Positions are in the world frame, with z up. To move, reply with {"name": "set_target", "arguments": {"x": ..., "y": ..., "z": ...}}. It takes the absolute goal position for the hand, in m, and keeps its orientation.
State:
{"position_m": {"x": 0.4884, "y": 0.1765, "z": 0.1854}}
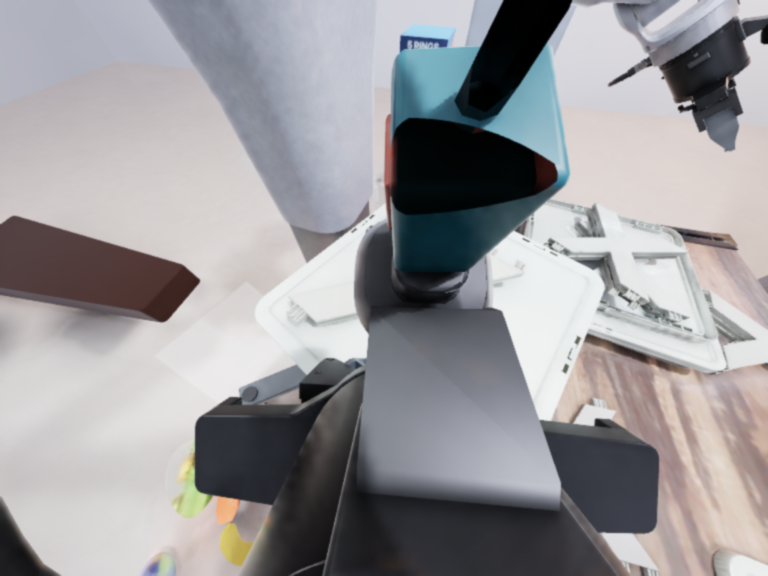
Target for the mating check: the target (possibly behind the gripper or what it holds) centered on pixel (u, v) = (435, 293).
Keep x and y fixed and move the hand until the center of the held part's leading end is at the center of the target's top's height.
{"name": "set_target", "arguments": {"x": 0.4884, "y": 0.1765, "z": 0.1765}}
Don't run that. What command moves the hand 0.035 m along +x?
{"name": "set_target", "arguments": {"x": 0.5234, "y": 0.1765, "z": 0.1854}}
